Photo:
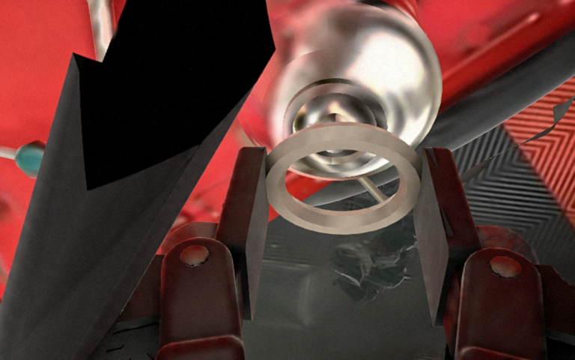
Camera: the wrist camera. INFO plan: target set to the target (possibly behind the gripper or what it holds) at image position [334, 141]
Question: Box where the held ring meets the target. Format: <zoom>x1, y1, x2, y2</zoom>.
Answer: <zoom>220, 30, 450, 260</zoom>
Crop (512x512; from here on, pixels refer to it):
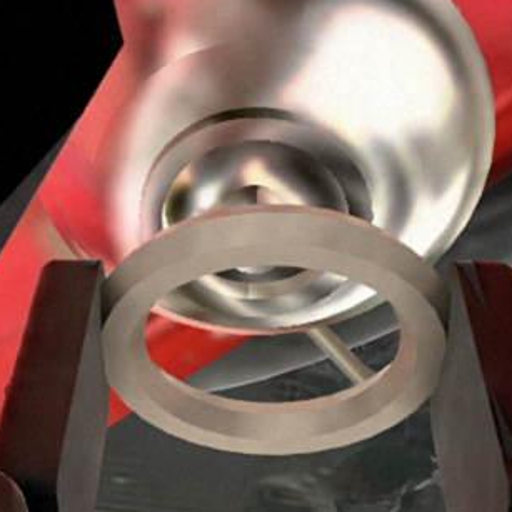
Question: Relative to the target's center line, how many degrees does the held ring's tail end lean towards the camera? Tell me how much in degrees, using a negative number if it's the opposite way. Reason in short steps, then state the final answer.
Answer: If it were straight, the held ring would be seen about 36° from end-on
It's seen about 51° from end-on
Its tail end leans 51 - 36 = 15° away from the camera, so its leading end points towards the camera
Answer: -15
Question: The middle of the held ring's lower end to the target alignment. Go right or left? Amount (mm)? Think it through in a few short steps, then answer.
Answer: Leading end at (271, 322), target at (254, 247)
Gap along the axis ≈ 16.4 mm
Pushed straight on, it lands at (270, 244)
Its miss has a component of 16.3 px right
Scale that way ≈ 8.04 px/mm
Offset = 16.3 / 8.04 = 2.0 mm
Answer: Left, 2.0 mm
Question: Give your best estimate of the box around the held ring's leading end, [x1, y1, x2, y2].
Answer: [96, 198, 450, 420]
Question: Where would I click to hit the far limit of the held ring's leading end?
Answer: (269, 421)
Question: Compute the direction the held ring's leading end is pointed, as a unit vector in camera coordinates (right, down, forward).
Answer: [0.06, -0.78, 0.62]
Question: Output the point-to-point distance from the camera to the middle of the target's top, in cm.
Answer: 15.2 cm
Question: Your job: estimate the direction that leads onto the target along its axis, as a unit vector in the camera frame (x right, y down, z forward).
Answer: [0.08, -0.60, 0.80]
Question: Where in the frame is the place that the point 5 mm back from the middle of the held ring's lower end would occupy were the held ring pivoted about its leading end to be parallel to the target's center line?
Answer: (271, 349)
